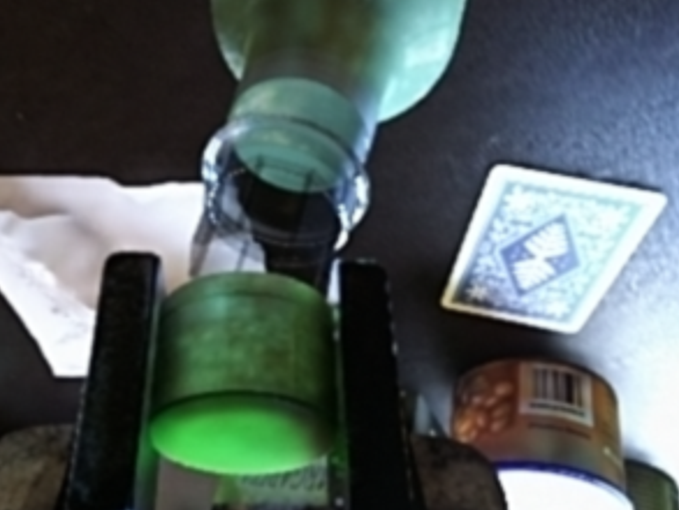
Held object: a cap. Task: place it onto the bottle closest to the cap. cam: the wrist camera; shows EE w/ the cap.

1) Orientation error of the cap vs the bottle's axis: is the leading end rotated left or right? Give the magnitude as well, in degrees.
left, 11.7°

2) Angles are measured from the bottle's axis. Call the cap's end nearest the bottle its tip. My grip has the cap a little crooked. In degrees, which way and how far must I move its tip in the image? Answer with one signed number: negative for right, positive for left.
-11.7°

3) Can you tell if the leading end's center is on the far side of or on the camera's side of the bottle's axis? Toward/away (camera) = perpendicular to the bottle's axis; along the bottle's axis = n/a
far side

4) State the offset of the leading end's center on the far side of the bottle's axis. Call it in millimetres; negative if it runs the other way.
7.1

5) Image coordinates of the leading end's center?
[247, 324]

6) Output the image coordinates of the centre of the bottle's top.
[257, 277]

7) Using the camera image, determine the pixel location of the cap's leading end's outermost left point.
[156, 313]

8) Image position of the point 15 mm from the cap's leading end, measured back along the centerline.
[243, 419]

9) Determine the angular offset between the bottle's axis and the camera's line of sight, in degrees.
52.2°

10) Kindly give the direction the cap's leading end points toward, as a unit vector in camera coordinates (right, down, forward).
[0.01, -0.83, 0.56]

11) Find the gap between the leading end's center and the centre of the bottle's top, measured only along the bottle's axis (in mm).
3.1 mm

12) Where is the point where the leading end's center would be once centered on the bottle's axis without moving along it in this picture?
[251, 294]

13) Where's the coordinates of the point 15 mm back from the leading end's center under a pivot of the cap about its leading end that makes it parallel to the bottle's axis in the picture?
[220, 415]

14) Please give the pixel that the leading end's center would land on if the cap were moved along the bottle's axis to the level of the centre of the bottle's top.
[252, 307]
